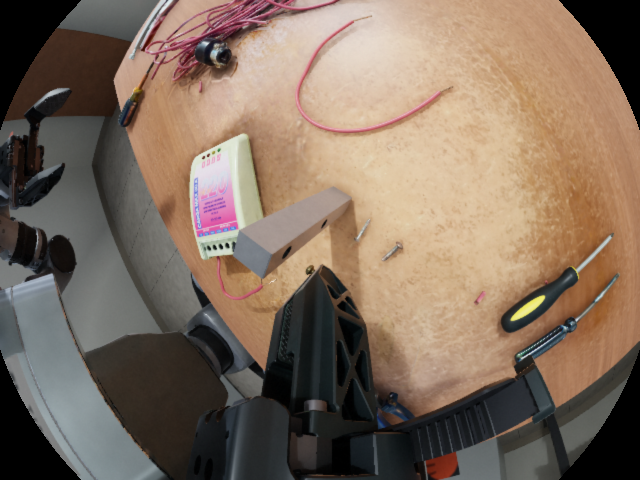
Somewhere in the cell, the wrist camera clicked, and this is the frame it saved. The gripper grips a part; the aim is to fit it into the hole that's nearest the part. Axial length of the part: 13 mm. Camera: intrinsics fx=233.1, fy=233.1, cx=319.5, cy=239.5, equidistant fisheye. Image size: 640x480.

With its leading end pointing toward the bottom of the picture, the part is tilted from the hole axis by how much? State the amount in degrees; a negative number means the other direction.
-1
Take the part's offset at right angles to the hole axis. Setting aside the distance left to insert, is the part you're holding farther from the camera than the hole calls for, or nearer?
Farther
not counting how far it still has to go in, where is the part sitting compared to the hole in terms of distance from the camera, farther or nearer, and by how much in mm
farther, 5.9 mm
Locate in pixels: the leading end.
[307, 268]
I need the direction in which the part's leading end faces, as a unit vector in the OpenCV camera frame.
[-0.80, -0.56, 0.20]
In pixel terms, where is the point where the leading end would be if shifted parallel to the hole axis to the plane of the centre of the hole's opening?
[288, 255]
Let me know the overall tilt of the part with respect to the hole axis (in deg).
2 degrees
